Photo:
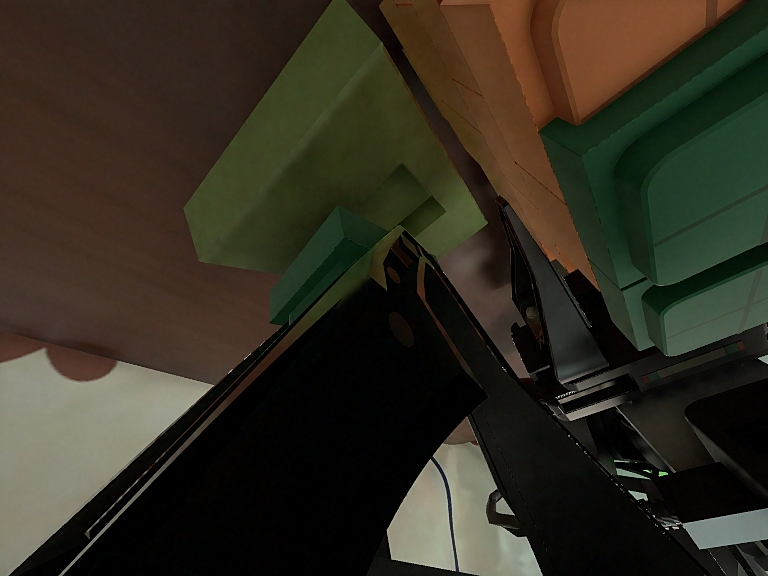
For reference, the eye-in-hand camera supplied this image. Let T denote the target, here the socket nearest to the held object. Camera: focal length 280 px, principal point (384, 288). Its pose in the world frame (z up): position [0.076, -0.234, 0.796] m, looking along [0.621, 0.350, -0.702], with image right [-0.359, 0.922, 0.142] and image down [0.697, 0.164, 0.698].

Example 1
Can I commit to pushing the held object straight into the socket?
Not yet. Swing the held object's rear end 11° right and 15° farther from the camera, pivoting on its leading end. Twist it 11° clockwise, as seen from its rear end. Shift the held object 12.7 mm right and 8.5 mm farther from the camera. Then push it straight in.

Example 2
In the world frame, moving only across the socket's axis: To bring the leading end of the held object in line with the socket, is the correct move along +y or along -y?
+y

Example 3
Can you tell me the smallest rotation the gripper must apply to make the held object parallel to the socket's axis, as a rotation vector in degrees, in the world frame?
[-18, 5, 2]

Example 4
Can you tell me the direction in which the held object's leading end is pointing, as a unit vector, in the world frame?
[-0.12, -0.13, -0.98]

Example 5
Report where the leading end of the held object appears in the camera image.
(354, 273)

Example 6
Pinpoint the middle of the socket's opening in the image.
(382, 231)

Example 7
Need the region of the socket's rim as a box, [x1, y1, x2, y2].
[304, 162, 446, 272]

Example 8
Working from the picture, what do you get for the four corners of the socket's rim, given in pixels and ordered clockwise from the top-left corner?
(304, 254), (401, 162), (446, 211), (371, 272)

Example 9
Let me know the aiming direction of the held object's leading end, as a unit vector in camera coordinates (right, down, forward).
[-0.22, -0.79, 0.57]

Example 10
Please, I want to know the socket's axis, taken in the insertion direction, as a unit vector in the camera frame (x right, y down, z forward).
[-0.46, -0.82, 0.34]

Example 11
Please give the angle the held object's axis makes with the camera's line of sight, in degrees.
51°

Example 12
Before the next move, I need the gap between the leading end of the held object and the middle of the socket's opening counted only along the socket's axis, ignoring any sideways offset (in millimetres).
11.7 mm

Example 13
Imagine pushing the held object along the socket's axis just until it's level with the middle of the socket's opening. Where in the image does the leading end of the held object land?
(336, 239)

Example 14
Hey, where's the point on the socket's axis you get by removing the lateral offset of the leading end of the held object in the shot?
(401, 261)

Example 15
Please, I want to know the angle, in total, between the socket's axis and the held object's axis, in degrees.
19°
